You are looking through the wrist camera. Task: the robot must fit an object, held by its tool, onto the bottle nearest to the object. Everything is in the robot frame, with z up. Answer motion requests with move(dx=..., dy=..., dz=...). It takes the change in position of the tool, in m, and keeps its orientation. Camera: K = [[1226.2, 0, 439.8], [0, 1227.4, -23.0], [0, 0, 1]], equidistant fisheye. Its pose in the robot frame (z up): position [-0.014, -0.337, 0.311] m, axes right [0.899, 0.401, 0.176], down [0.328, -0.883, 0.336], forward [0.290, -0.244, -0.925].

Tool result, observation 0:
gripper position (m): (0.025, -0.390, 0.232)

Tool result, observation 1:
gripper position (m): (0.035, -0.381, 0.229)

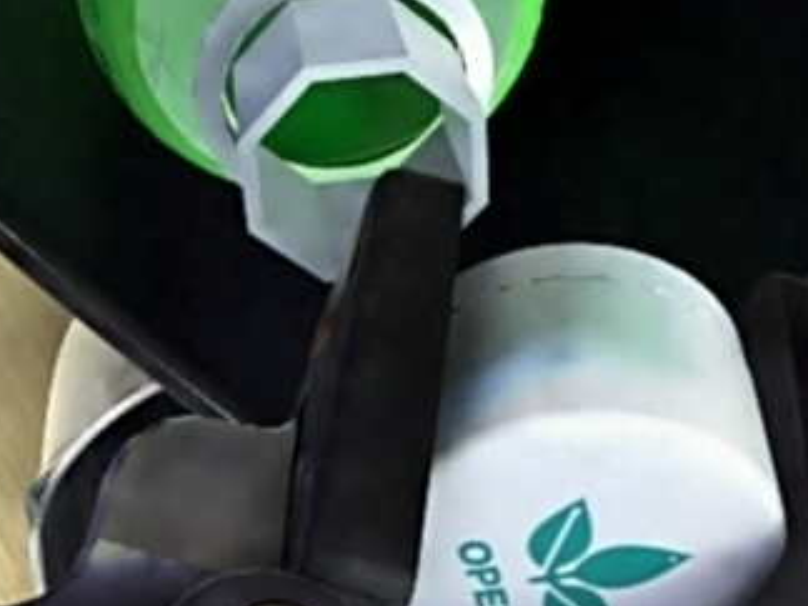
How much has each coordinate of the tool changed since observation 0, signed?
(0.010, 0.009, -0.003)

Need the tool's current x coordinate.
0.035 m

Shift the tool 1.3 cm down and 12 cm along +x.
move(dx=0.120, dy=0.000, dz=-0.013)

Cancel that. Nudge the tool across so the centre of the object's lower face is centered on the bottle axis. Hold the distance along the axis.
move(dx=-0.016, dy=0.003, dz=0.000)
